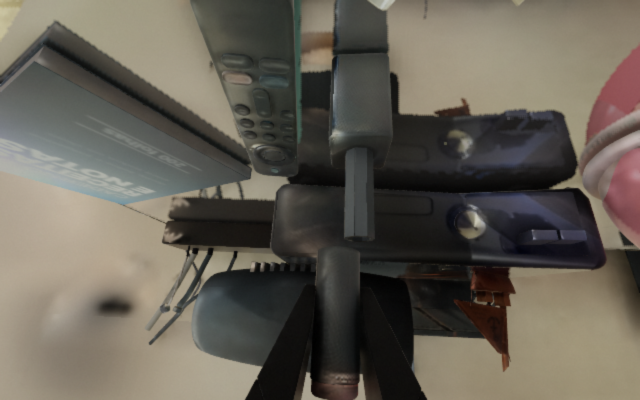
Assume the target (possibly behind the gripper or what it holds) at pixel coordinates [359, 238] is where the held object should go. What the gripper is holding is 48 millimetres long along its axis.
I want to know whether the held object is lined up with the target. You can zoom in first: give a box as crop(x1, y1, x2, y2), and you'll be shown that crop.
crop(280, 210, 470, 400)
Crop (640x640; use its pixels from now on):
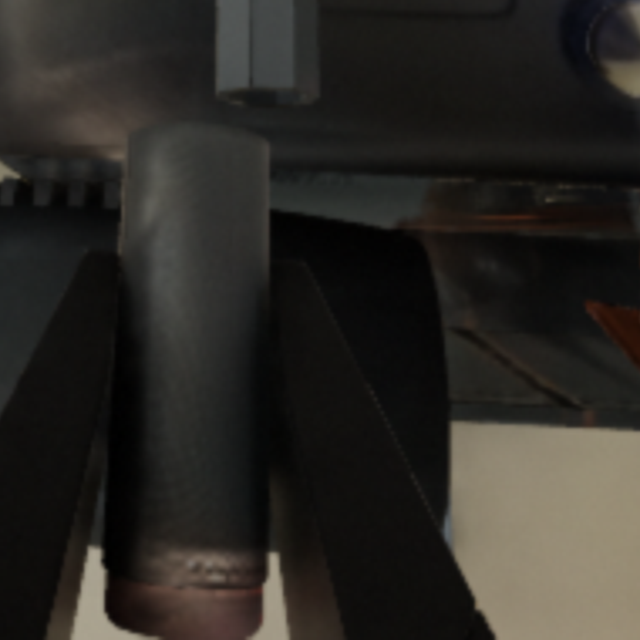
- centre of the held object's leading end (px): (196, 145)
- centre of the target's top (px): (266, 97)
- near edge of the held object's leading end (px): (194, 122)
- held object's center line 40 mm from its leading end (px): (185, 538)
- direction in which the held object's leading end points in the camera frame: [0.06, -0.88, 0.47]
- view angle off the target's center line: 79°
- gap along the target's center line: 6 mm
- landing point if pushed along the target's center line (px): (198, 92)
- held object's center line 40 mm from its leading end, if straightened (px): (186, 528)
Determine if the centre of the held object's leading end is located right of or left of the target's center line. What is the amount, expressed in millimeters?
left, 8 mm
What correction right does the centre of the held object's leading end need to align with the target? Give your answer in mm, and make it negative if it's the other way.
+8
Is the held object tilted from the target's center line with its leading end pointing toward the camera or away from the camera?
away
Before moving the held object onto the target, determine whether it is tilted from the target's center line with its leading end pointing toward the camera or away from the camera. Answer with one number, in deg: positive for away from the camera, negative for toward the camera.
+9
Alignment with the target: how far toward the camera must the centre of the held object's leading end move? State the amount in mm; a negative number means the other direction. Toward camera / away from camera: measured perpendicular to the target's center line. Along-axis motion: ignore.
-2
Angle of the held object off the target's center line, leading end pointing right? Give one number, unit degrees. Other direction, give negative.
0
